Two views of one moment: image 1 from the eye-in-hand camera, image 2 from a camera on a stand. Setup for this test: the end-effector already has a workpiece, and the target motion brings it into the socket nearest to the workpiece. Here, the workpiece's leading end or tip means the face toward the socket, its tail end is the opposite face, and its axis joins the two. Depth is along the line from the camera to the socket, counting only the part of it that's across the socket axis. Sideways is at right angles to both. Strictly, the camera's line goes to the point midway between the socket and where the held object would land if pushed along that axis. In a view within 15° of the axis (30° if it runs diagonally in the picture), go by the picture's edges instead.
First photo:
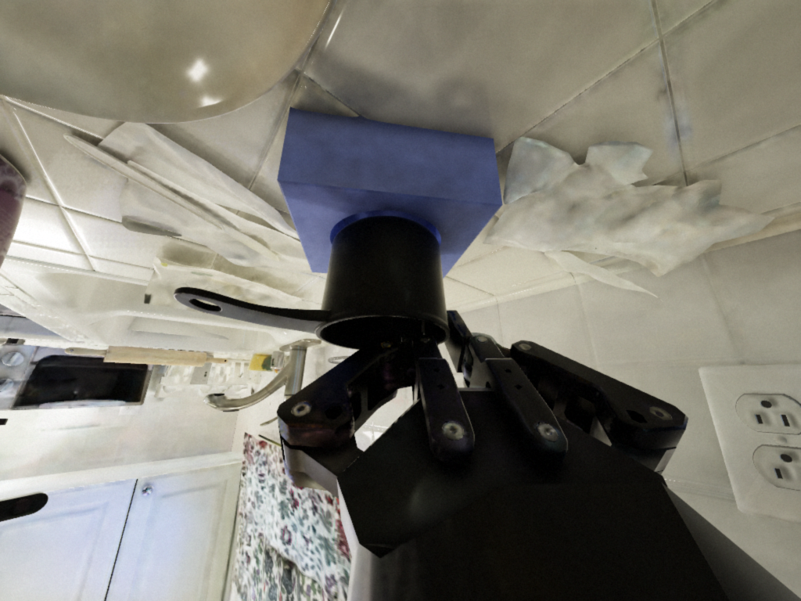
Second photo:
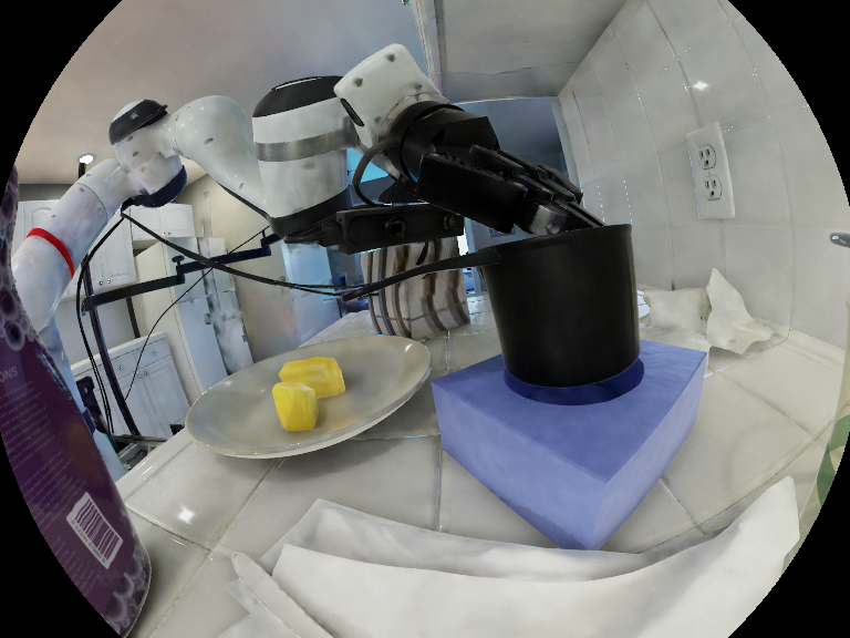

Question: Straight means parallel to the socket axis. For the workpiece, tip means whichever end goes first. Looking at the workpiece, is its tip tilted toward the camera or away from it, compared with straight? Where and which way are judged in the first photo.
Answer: away
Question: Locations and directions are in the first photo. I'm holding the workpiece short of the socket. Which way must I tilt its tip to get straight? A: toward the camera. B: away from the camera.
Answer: A
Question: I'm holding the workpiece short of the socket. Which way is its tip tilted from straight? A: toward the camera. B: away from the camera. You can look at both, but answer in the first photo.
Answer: B
